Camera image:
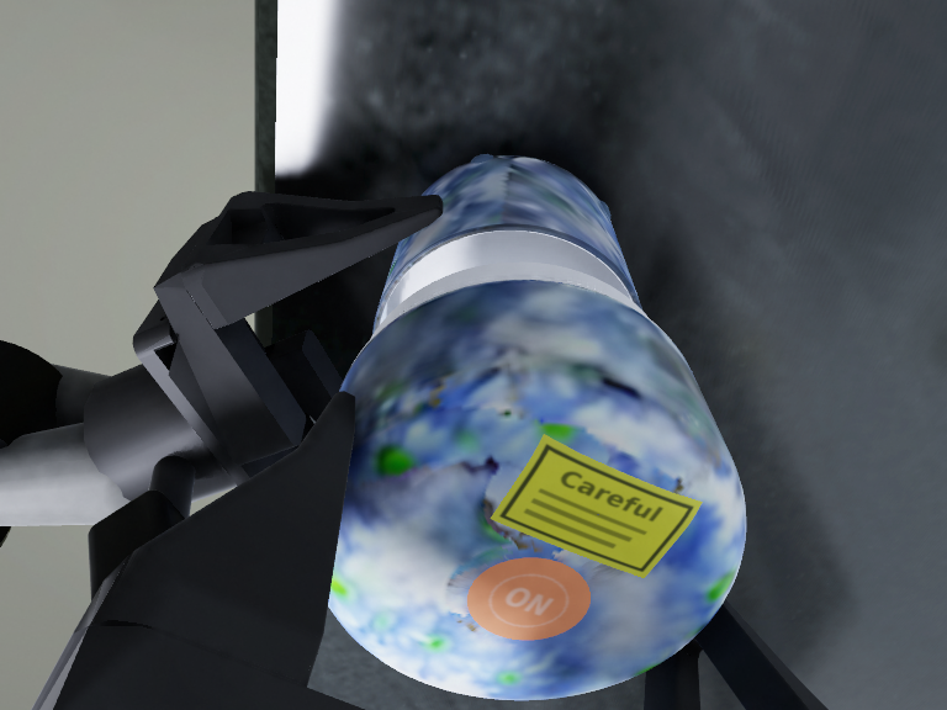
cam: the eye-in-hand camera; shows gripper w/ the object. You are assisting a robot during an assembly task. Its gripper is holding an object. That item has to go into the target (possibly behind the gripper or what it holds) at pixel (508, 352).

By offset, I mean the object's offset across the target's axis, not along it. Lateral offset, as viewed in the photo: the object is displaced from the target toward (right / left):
Right
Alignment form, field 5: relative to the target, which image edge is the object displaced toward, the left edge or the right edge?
Right edge
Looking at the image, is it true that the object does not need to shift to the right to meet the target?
Yes
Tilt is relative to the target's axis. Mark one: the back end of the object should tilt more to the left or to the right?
left
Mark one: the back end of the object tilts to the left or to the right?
right
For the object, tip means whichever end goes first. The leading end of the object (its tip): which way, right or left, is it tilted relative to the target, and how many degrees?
Left, 2°
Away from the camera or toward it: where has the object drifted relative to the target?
Toward it
